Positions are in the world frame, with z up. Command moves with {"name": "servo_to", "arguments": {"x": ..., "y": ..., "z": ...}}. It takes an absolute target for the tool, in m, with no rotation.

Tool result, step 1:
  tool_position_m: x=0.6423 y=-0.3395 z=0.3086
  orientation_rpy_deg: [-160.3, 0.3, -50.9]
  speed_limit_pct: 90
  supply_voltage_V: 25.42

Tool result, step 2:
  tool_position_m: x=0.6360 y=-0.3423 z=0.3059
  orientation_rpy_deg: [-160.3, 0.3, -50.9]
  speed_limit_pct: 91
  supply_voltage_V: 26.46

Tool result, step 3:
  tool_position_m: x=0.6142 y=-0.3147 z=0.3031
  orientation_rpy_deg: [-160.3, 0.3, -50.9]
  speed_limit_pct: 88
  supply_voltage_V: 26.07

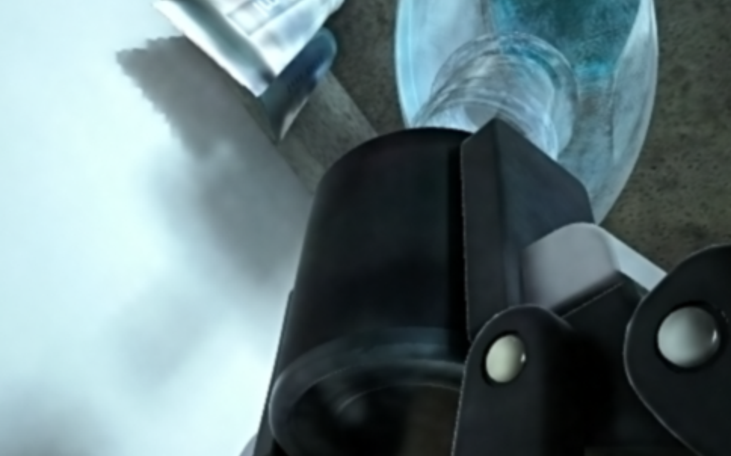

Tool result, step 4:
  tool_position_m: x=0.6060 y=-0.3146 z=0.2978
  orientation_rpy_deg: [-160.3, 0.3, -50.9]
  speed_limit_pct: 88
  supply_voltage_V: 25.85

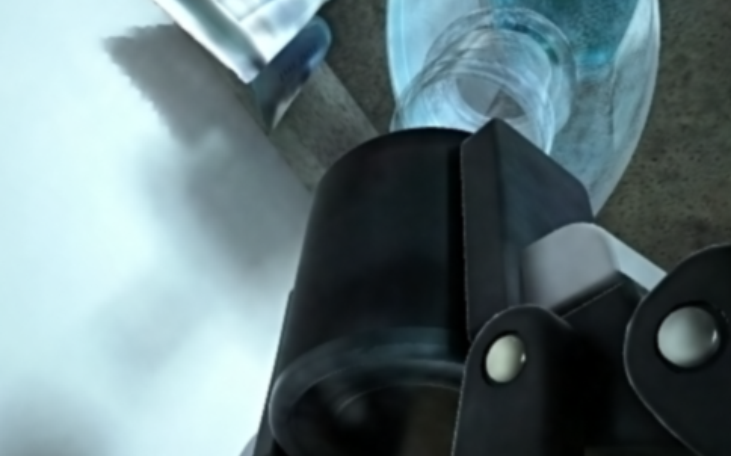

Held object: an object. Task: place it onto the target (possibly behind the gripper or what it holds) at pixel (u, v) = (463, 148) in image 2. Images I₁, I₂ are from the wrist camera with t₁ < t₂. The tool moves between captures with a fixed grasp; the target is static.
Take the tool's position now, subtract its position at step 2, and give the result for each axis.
x=-0.0300 y=0.0277 z=-0.0081
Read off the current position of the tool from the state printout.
x=0.6060 y=-0.3146 z=0.2978
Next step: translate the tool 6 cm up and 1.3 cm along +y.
{"name": "servo_to", "arguments": {"x": 0.6060, "y": -0.3016, "z": 0.3578}}
